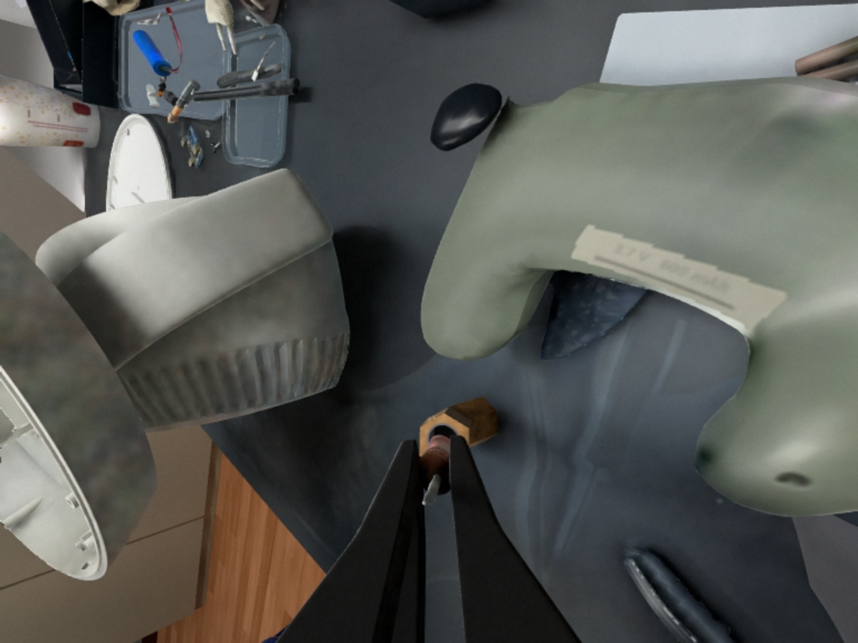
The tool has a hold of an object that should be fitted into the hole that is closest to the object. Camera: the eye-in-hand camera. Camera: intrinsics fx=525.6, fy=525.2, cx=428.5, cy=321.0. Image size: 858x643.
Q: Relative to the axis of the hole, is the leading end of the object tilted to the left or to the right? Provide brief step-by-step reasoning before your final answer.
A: Leading end at [441, 449]
50 mm back along its center line: [439, 459]
If it were straight, that would be at [431, 473]
The difference has a component of 7.9 px to the right
At about 3.31 px/mm, that's 7.9 / 3.31 = 2.4 mm
Its rear end leans asin(2.4 / 50) = 3° that way, so its leading end points to the left
=> left
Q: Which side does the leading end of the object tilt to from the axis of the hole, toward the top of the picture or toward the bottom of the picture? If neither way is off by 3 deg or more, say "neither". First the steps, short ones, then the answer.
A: Leading end at [441, 449]
50 mm back along its center line: [439, 459]
If it were straight, that would be at [431, 473]
The difference has a component of 14.0 px toward the top of the picture
At about 3.39 px/mm, that's 14.0 / 3.39 = 4.1 mm
Its rear end leans asin(4.1 / 50) = 5° that way, so its leading end points toward the bottom of the picture
=> down
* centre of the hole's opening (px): [444, 441]
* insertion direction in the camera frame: [0.08, 0.09, 0.99]
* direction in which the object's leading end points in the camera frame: [0.04, 0.18, 0.98]
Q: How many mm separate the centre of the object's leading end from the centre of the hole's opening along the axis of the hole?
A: Unclear from nearly end-on: probably 8 to 33 mm. A side view would help.
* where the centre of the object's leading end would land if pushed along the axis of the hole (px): [444, 442]
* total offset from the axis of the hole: 0.3 mm
